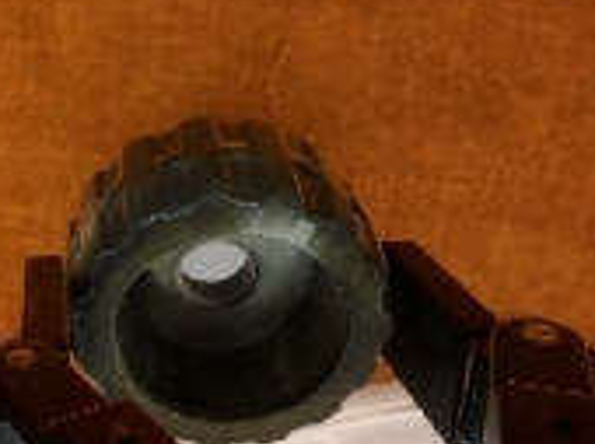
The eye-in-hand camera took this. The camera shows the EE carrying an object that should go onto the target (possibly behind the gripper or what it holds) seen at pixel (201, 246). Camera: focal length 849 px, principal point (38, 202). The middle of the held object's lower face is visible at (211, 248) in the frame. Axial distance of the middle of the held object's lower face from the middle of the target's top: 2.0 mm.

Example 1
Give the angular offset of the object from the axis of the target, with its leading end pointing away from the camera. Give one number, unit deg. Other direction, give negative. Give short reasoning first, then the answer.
If it were straight, the object would be seen about 32° from end-on
It's seen about 32° from end-on
Its rear end leans 32 - 32 = 0°
So: 0
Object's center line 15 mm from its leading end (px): (219, 289)
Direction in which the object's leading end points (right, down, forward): [0.07, -0.48, 0.88]
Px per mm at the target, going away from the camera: 4.0
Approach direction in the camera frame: [0.13, -0.48, 0.87]
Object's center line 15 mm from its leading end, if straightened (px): (214, 289)
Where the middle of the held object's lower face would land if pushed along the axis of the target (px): (210, 243)
